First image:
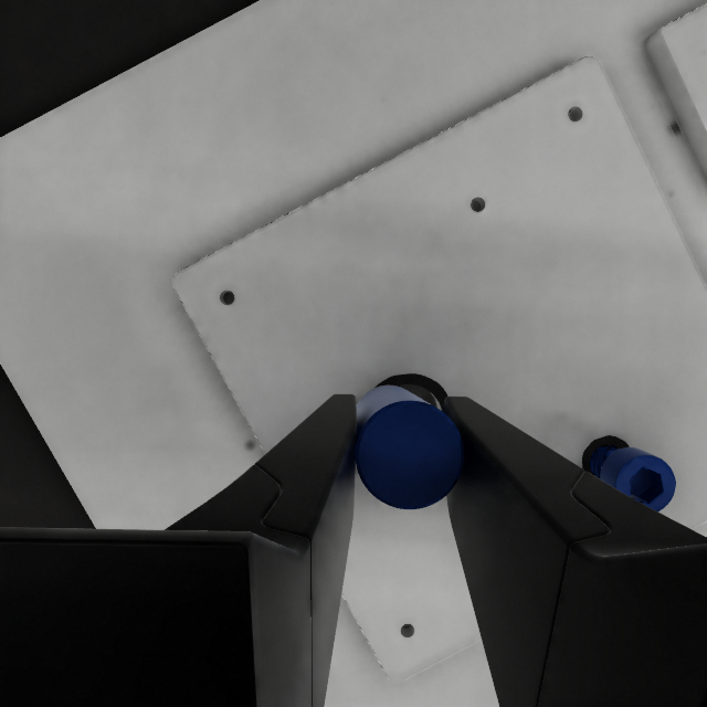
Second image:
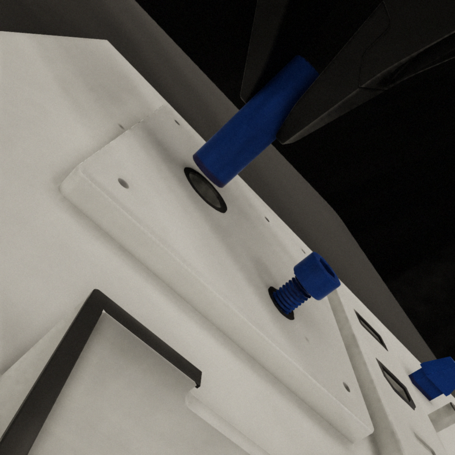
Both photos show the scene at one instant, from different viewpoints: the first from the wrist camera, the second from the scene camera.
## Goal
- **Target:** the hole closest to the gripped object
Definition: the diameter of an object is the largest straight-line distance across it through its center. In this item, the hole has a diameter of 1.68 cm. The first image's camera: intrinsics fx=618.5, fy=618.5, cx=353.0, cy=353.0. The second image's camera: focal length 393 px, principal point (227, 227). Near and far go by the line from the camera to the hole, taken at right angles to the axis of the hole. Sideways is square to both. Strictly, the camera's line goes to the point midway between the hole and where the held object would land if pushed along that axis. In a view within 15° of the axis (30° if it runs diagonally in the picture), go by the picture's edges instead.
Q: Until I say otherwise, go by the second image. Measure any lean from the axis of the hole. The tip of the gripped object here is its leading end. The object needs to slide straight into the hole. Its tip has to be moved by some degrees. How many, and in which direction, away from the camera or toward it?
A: 5 degrees, away from the camera.
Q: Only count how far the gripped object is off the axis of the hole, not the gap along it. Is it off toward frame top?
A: Yes
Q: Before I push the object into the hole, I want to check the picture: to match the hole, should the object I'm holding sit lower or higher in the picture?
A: lower
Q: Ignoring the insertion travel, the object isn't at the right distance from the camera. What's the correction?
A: Bring it closer to the camera.
